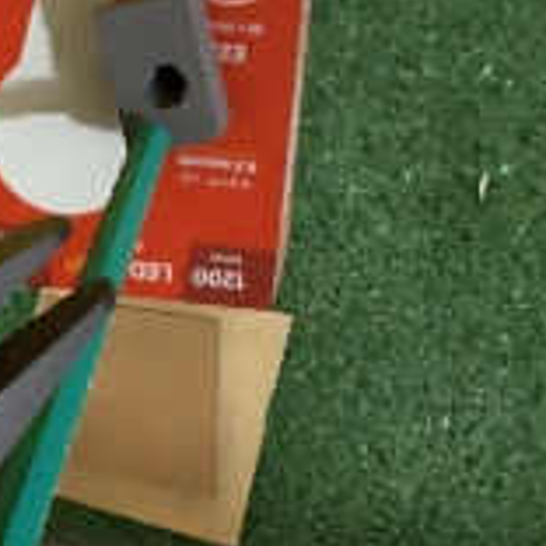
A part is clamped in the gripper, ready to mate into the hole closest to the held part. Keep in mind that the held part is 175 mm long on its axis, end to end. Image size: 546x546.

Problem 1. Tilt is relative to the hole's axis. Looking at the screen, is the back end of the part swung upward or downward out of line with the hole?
downward
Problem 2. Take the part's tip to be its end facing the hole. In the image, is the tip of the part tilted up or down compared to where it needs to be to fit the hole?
up
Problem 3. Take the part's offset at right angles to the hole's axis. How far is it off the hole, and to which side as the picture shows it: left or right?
1.5 mm to the left
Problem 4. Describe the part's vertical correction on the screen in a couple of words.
Move it up
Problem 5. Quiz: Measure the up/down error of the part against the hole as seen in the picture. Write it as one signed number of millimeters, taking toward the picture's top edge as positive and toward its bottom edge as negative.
-9.4 mm
